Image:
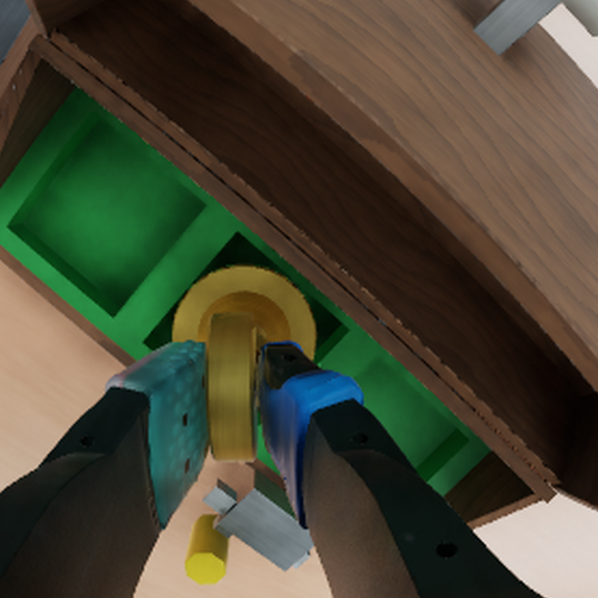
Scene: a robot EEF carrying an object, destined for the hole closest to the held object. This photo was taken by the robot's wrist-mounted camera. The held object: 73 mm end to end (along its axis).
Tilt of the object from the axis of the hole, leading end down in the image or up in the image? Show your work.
Leading end at (244, 334)
50 mm back along its center line: (236, 375)
If it were straight, that would be at (234, 396)
The difference has a component of 20.0 px up in the image
At about 4.62 px/mm, that's 20.0 / 4.62 = 4.3 mm
Its rear end leans asin(4.3 / 50) = 5° that way, so its leading end points down in the image
=> down

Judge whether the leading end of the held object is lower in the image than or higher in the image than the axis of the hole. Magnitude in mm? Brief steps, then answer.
Leading end at (244, 334), hole at (245, 336)
Gap along the axis ≈ 2.0 mm
Pushed straight in, it lands at (245, 332)
Its miss has a component of 3.9 px up in the image
Scale that way ≈ 3.36 px/mm
Offset = 3.9 / 3.36 = 1.2 mm
=> 1.2 mm higher
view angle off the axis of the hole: 15°
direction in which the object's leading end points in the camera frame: [0.03, -0.19, 0.98]
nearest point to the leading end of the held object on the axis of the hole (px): (244, 337)
